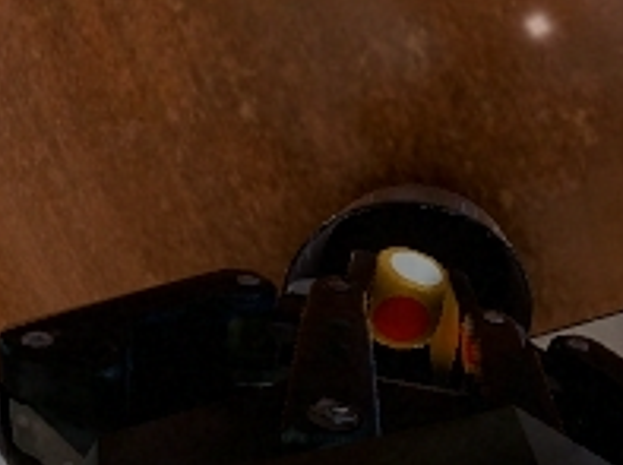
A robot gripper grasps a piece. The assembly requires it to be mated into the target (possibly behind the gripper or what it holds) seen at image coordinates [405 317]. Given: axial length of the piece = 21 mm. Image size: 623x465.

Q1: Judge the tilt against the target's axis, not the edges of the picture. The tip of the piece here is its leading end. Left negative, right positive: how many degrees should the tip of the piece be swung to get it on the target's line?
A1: 5°
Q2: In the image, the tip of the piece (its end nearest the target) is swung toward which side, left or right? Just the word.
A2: left
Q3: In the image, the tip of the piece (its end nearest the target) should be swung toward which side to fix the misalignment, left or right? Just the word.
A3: right
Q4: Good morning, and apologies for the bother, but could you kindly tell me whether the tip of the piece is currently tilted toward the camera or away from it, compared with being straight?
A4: Toward
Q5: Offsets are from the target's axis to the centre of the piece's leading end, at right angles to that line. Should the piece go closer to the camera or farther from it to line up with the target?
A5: Farther
